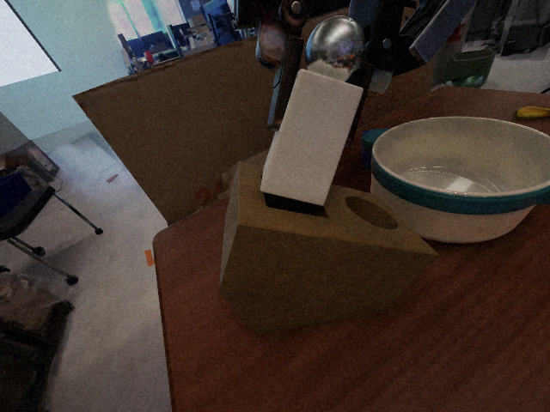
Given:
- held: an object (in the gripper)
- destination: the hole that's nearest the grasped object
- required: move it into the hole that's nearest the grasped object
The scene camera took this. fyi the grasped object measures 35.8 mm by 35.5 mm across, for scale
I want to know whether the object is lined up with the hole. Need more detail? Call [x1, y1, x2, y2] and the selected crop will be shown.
[170, 10, 480, 320]
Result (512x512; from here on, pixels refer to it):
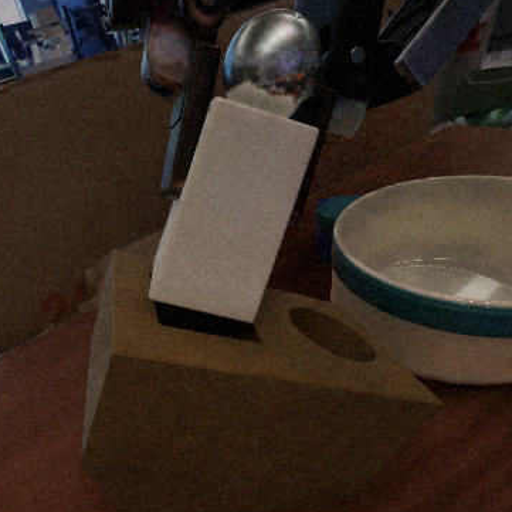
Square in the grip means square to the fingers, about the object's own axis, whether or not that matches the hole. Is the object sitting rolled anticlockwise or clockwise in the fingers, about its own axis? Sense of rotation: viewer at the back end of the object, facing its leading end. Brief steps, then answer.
Across its leading end, its midline runs from [150, 278] to [244, 301]
Square in the fingers, that would run from [151, 281] to [242, 298]
So it's rolled about 8° clockwise
=> Clockwise
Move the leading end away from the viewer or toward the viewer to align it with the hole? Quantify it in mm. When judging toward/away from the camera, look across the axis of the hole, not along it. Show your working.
Leading end at [198, 290], hole at [201, 304]
Gap along the axis ≈ 3.3 mm
Pushed straight in, it lands at [195, 298]
Its miss has a component of 3.9 px away from the viewer
Scale that way ≈ 1.16 px/mm
Offset = 3.9 / 1.16 = 3.4 mm
=> Toward, 3.4 mm
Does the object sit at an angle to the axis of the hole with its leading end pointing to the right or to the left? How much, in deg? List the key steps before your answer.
Leading end at [198, 290]
50 mm back along its center line: [247, 140]
If it were straight, that would be at [257, 144]
The difference has a component of 10.1 px to the left
At about 3.4 px/mm, that's 10.1 / 3.4 = 3.0 mm
Its back end leans asin(3.0 / 50) = 3° that way, so its leading end points to the right
=> Right, 3°
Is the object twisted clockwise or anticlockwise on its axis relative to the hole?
Clockwise
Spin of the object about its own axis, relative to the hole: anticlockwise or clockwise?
Clockwise
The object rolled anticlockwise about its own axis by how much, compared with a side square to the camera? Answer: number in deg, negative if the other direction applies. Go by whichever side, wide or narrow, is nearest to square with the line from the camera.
11
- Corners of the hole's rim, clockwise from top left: [148, 271], [232, 290], [264, 344], [158, 324]
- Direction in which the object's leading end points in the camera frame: [-0.26, 0.84, 0.48]
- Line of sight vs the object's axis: 68°
